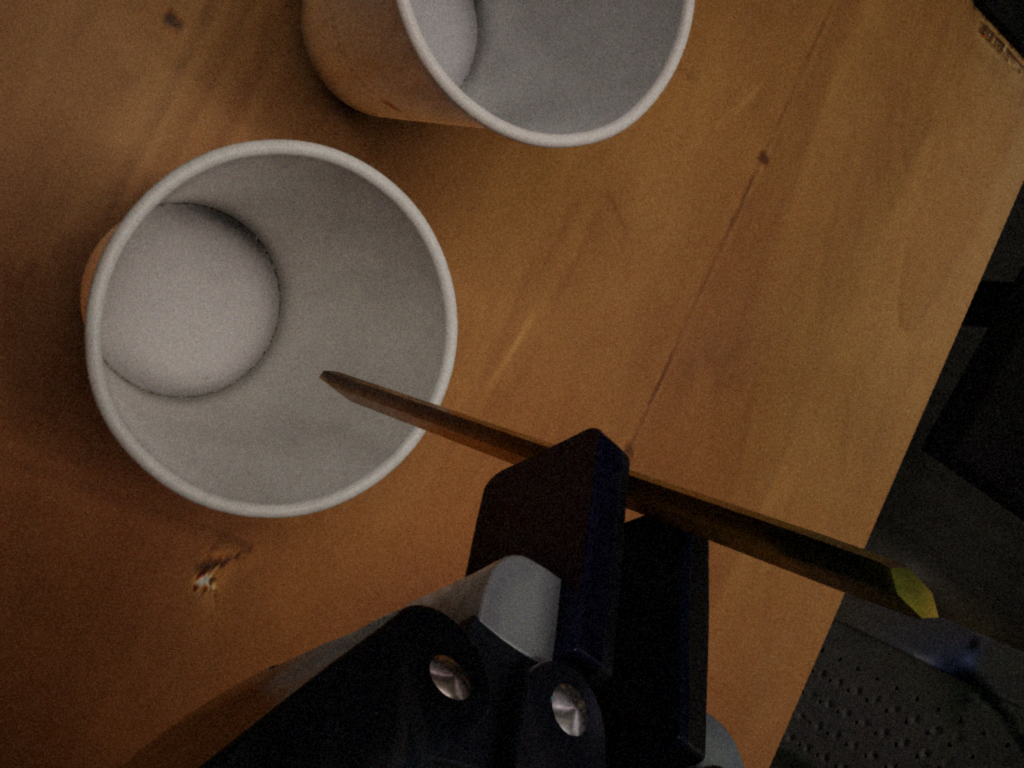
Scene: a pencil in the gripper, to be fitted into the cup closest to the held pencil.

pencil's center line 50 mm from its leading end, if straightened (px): [406, 411]
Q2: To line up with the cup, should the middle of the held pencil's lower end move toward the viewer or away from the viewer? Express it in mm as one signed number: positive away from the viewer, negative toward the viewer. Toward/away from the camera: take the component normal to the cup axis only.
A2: -10.7
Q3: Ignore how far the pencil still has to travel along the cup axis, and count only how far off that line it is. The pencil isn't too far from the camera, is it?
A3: Yes, it is.
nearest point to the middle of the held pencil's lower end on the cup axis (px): [289, 335]
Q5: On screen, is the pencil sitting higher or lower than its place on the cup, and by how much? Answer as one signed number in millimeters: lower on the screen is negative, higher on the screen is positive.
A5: -7.1 mm
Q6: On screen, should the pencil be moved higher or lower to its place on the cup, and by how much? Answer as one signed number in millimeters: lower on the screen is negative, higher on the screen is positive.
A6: +7.1 mm
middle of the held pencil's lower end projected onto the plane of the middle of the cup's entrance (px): [318, 377]
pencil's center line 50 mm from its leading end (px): [408, 409]
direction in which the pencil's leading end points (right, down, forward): [-0.50, -0.13, 0.86]
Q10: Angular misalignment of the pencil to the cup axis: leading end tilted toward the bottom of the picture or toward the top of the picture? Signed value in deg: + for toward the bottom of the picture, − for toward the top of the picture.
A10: 1
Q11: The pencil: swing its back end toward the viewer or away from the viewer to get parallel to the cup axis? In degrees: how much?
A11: 0°
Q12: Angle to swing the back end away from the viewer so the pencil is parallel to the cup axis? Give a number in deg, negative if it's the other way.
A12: 0
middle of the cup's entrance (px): [288, 334]
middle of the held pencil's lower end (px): [320, 378]
